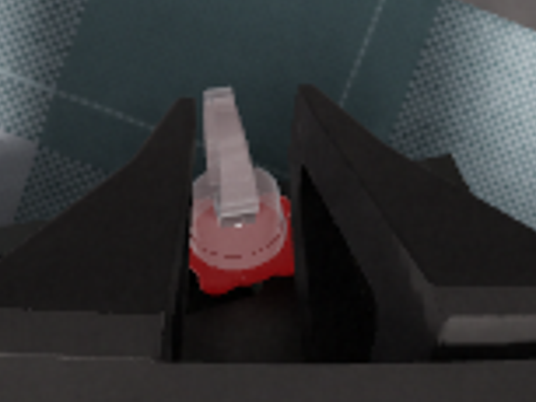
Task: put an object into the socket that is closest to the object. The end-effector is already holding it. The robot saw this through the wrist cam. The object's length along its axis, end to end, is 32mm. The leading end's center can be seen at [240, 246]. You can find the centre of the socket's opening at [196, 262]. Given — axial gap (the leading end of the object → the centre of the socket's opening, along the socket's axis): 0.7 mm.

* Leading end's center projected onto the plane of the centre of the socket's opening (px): [240, 249]

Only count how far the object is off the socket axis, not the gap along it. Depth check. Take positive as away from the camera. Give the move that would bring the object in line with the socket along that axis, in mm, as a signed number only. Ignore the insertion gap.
-2

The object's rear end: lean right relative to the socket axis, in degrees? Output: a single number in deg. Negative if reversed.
-1

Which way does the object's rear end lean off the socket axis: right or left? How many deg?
Left, 1 degree
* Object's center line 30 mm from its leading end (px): [226, 111]
